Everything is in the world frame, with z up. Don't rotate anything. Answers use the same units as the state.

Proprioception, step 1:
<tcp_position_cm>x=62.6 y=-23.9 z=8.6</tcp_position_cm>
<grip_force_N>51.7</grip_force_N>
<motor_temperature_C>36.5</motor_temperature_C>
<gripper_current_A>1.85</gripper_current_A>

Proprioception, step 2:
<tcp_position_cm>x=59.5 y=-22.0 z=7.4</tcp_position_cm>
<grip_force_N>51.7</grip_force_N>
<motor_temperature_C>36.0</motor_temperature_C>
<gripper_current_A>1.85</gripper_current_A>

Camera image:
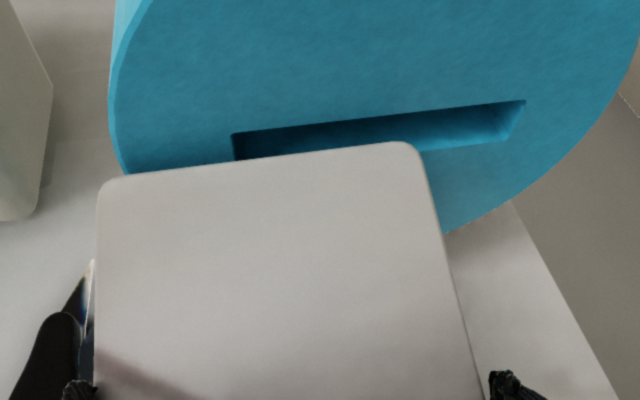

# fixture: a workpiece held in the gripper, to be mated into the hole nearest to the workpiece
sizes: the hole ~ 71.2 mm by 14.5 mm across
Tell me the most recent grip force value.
51.7 N
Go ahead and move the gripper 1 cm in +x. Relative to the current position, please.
x=1.0 y=0.0 z=0.0
